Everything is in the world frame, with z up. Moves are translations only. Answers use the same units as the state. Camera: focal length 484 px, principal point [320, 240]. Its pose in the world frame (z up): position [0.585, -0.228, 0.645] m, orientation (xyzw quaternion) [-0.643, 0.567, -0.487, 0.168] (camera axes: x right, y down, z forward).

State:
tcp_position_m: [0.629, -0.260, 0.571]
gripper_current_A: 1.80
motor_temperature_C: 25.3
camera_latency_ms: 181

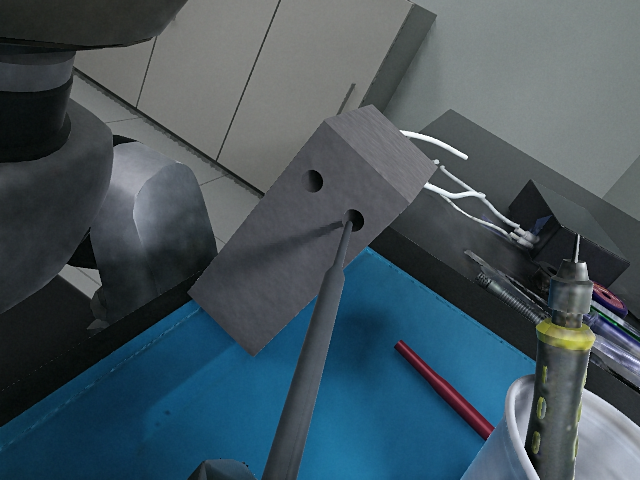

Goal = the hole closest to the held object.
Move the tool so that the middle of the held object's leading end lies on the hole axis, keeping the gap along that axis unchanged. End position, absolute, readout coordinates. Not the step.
[0.629, -0.260, 0.571]
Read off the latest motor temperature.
25.3 C
